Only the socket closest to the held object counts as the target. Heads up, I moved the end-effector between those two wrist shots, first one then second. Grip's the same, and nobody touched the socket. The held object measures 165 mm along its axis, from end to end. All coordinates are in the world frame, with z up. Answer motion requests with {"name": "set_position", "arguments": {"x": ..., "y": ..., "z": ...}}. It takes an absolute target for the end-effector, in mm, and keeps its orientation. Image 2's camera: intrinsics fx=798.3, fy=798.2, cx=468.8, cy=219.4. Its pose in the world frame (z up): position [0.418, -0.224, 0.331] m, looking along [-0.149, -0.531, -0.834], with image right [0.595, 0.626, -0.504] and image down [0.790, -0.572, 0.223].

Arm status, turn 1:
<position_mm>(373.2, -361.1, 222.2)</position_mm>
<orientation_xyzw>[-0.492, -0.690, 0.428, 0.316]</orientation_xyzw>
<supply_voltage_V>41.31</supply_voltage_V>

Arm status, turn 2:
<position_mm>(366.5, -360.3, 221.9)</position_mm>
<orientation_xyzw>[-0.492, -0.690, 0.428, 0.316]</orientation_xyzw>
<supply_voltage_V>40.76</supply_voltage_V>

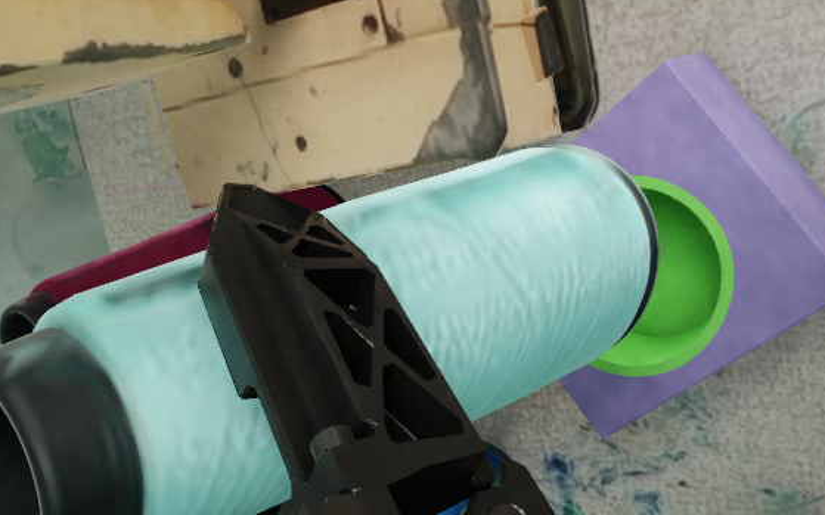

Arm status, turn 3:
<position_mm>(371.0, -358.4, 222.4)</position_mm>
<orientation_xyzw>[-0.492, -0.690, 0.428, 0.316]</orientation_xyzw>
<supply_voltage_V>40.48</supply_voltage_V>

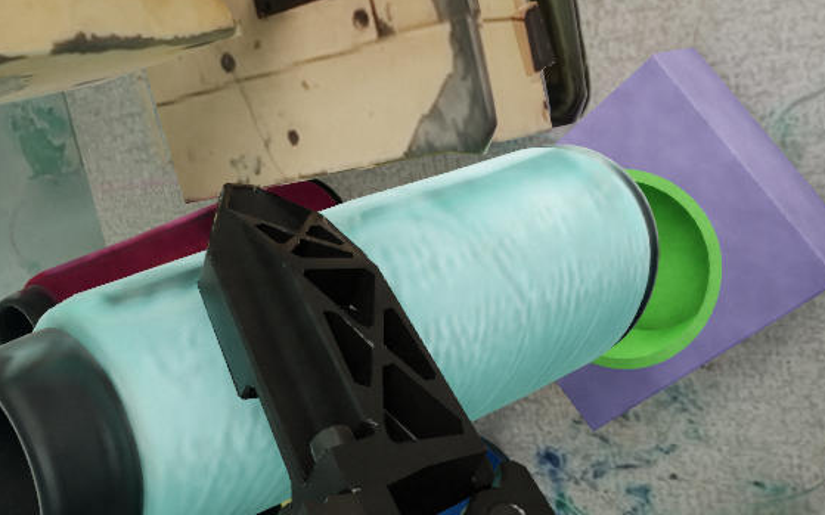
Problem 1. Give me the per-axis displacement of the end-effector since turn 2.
(4.5, 1.9, 0.5)
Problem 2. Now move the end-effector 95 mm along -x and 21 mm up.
{"name": "set_position", "arguments": {"x": 276.0, "y": -358.4, "z": 243.4}}
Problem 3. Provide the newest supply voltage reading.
40.48 V
